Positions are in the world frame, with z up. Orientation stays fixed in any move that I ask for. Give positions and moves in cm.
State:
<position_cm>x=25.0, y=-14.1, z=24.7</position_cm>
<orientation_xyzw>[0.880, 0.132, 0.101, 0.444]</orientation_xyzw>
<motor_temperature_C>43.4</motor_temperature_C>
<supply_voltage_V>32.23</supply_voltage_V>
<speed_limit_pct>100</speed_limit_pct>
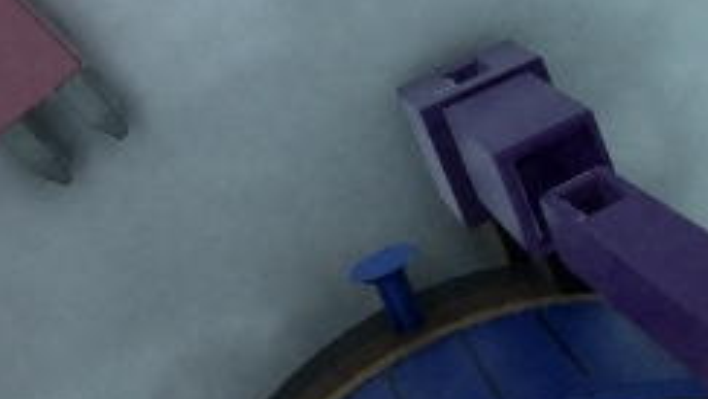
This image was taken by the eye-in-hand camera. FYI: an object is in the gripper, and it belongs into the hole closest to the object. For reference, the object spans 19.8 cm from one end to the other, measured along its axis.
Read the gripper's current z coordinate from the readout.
24.7 cm
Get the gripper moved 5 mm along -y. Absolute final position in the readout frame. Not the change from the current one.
x=25.0, y=-14.6, z=24.7
